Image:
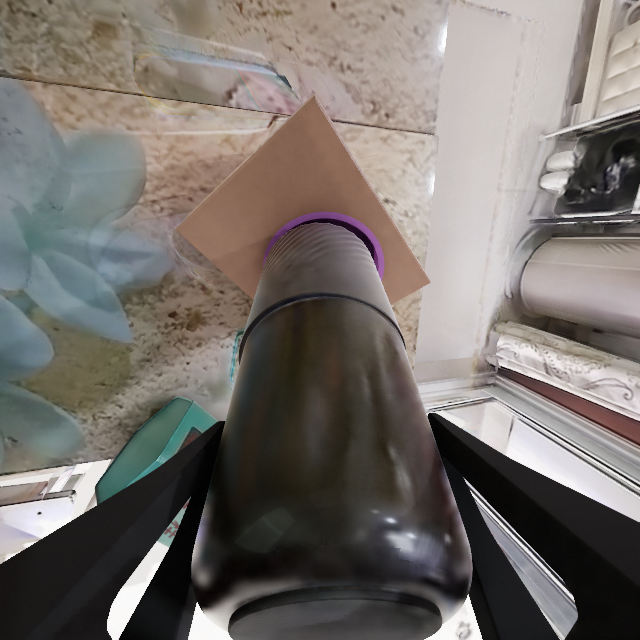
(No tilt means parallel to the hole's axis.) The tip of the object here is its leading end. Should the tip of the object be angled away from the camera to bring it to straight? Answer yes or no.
no
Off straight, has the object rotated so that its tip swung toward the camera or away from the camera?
Away from the camera
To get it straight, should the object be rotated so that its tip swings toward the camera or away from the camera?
Toward the camera
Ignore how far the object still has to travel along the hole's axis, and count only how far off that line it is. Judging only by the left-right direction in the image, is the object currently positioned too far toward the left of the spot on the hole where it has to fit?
Yes
